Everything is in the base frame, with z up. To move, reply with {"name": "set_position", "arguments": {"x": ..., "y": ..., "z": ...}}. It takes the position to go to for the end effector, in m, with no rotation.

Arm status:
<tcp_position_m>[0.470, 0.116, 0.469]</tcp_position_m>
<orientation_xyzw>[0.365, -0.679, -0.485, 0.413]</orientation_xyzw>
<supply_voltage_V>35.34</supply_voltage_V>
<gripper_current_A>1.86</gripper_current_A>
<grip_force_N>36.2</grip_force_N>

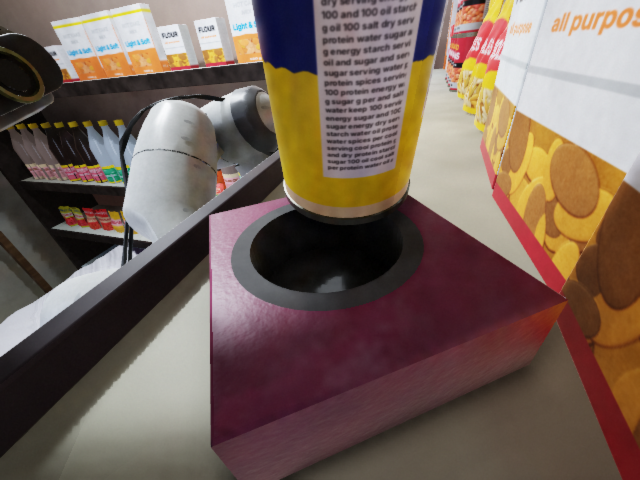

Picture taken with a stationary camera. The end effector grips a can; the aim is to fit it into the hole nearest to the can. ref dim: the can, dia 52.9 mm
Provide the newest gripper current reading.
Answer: 1.86 A
